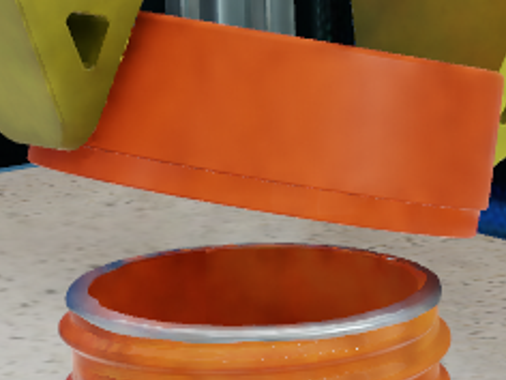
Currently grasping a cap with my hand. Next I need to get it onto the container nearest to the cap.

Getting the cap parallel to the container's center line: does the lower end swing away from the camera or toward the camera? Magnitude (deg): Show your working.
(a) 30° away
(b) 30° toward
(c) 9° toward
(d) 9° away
If it were straight, the cap would be seen about 78° from end-on
It's seen about 87° from end-on
Its top leans 87 - 78 = 9° away from the camera, so its lower end points toward the camera
Answer: d
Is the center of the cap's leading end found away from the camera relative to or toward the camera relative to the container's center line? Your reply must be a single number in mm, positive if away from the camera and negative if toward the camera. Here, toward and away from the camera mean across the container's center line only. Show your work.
Lower end at [250, 198], container at [253, 283]
Gap along the axis ≈ 8.9 mm
Pushed straight on, it lands at [253, 277]
Its miss has a component of 6.5 px away from the camera
Scale that way ≈ 2.17 px/mm
Offset = 6.5 / 2.17 = 3.0 mm
Answer: 3.0
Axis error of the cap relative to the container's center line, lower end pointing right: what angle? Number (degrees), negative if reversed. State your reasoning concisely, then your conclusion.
Lower end at [250, 198]
10 mm back along its center line: [265, 108]
If it were straight, that would be at [248, 108]
The difference has a component of 17.9 px right
At about 9.13 px/mm, that's 17.9 / 9.13 = 2.0 mm
Its top leans asin(2.0 / 10) = 12° that way, so its lower end points left
Answer: -12
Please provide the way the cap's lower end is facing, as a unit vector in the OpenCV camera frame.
[-0.17, 0.99, 0.00]
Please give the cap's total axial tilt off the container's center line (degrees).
15°
